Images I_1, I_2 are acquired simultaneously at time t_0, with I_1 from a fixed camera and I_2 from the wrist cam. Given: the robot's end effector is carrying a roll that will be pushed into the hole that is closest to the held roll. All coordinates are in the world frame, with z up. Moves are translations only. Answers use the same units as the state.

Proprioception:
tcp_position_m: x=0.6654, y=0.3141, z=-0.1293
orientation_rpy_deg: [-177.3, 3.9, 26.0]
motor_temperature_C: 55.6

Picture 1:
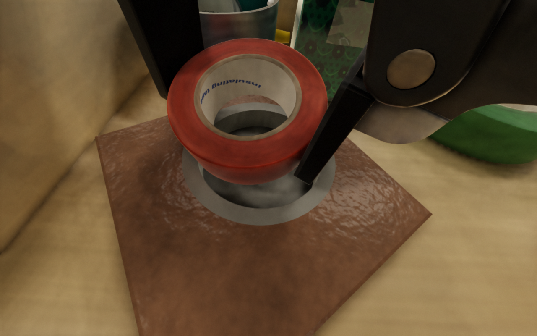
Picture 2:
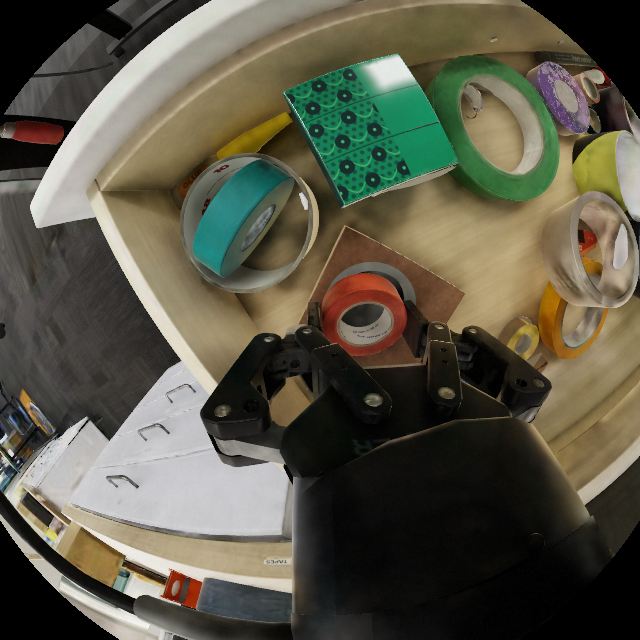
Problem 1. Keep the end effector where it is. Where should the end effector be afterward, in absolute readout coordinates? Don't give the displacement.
x=0.6654, y=0.3141, z=-0.1293

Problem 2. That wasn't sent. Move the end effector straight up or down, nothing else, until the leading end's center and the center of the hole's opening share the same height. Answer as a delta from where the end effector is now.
x=0.0000, y=0.0000, z=-0.0080
